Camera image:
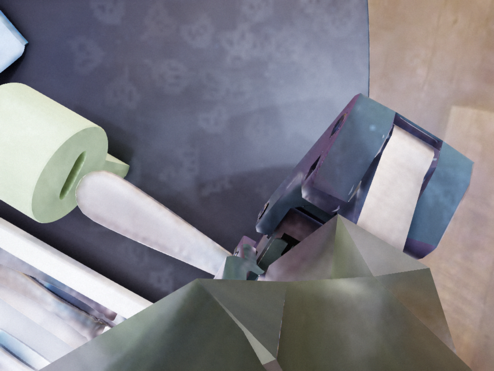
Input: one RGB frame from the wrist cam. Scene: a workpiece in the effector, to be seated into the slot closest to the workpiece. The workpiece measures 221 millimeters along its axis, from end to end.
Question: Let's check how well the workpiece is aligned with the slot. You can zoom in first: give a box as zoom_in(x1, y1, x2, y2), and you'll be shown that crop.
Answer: zoom_in(30, 40, 260, 270)
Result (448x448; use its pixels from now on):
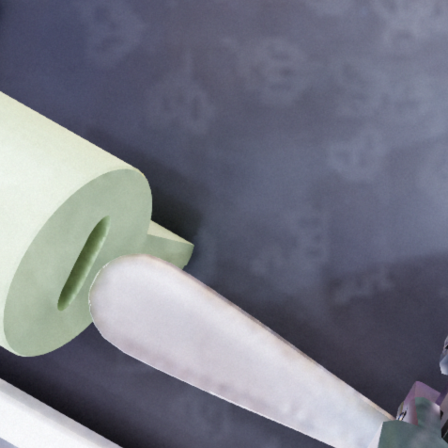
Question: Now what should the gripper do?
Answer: Tilt the workpiece's tail end 9 deg toward the viewer, pivoting on its leading end. Move the workpiece 1.5 mm toward the top of the picture and 4.8 mm away from the viewer. Then push it straight in.
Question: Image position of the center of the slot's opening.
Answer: (84, 263)
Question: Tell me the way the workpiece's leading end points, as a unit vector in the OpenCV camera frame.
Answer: [-0.87, -0.50, -0.04]
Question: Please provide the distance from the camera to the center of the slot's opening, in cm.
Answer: 19.3 cm
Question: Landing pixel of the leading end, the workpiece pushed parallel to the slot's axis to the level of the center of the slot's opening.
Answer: (71, 264)
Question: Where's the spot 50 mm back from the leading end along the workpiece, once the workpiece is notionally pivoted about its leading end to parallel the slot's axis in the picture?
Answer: (301, 399)
